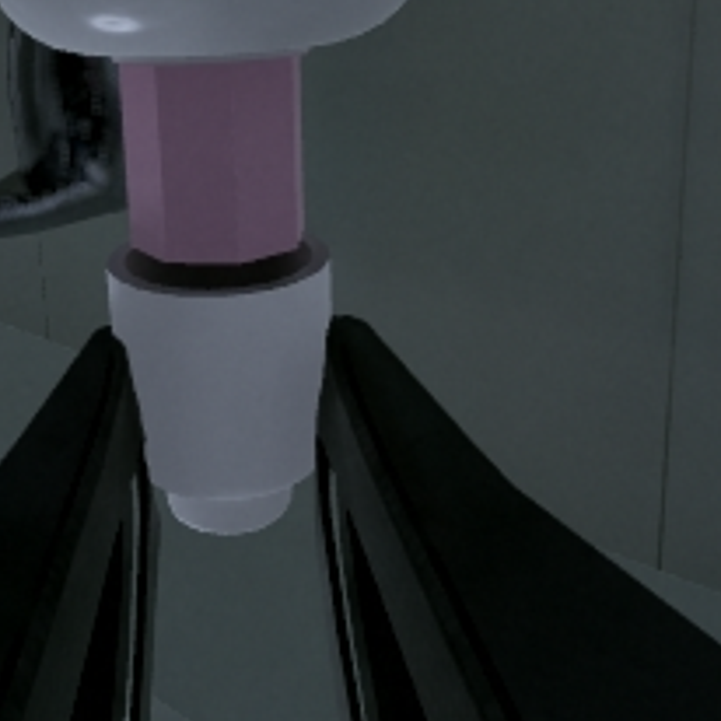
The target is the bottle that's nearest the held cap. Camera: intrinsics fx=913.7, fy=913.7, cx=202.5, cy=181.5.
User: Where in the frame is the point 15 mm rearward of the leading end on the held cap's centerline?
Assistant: (224, 383)
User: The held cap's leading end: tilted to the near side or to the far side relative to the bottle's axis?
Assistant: Near side
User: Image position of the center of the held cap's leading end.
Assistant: (217, 255)
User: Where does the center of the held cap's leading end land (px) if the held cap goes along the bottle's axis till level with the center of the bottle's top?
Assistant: (217, 238)
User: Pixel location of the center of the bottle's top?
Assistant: (219, 238)
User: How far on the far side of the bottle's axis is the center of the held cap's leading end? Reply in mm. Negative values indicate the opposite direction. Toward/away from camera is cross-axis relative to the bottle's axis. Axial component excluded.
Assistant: 0.0
